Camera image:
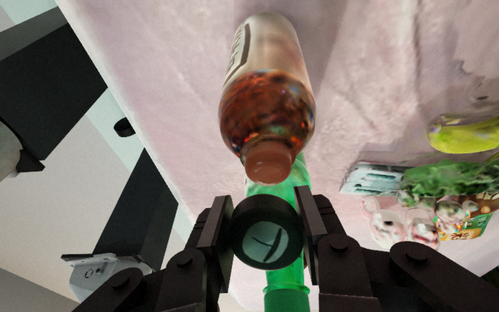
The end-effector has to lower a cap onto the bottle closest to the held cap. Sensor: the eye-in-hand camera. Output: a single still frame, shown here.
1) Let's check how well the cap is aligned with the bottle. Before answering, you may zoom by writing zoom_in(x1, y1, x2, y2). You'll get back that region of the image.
zoom_in(170, 132, 350, 312)
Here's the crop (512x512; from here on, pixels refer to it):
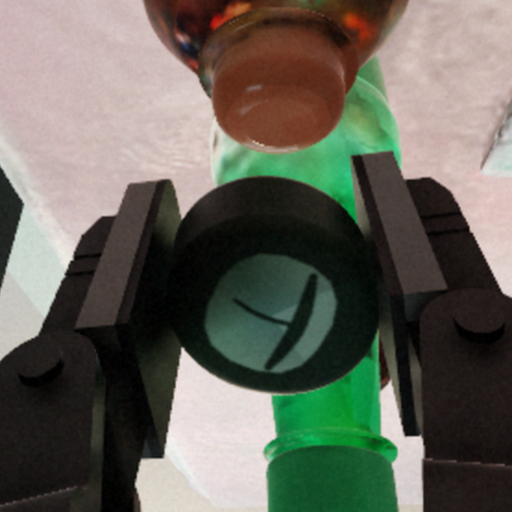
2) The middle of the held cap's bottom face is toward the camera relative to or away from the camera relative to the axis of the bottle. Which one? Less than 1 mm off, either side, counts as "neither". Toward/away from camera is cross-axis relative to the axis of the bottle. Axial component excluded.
neither
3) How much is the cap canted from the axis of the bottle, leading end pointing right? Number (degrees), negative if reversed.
1
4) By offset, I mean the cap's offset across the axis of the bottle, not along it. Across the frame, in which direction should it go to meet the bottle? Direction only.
right
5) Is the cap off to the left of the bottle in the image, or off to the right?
It's off to the left.
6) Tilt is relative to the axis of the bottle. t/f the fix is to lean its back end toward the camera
false
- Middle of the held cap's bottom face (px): (269, 254)
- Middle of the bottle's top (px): (278, 124)
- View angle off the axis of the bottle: 49 deg
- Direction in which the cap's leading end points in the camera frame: [0.07, -0.29, 0.95]
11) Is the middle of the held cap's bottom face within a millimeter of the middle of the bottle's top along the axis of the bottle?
No
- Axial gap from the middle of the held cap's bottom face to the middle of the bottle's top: 27.4 mm
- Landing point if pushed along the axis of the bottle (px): (267, 125)
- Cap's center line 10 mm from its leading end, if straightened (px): (270, 313)
